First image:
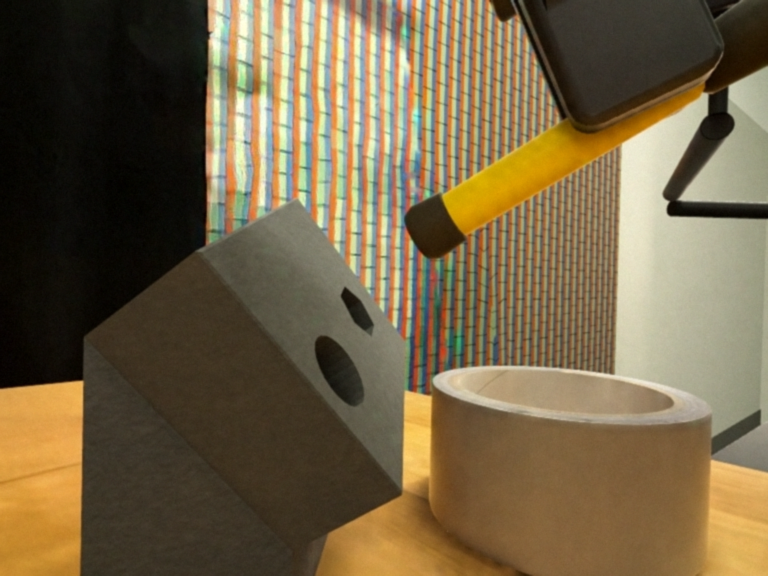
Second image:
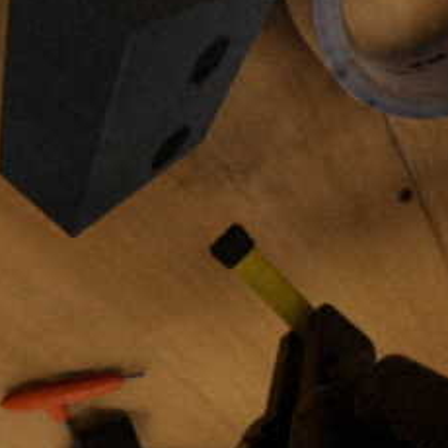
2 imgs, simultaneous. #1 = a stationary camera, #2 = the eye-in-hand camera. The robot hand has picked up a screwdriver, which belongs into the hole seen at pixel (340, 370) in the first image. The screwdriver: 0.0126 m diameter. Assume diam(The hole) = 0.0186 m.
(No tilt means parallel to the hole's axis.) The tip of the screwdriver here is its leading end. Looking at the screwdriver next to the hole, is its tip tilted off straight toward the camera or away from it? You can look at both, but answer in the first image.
Its tip is tilted off away from the camera.
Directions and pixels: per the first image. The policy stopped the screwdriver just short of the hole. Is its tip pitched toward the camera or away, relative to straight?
Its tip is pitched away from the camera.
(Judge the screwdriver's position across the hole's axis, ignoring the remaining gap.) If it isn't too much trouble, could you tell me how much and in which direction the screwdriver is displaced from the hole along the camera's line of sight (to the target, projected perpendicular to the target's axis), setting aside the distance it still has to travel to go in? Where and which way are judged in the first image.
3 mm toward the camera
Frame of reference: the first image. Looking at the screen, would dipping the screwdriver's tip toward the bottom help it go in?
Yes
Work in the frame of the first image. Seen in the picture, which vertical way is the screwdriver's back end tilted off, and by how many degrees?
Down, 3.3°
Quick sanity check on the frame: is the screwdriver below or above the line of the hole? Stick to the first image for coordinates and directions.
Above
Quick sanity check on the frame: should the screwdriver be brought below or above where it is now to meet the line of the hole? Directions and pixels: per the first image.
Below
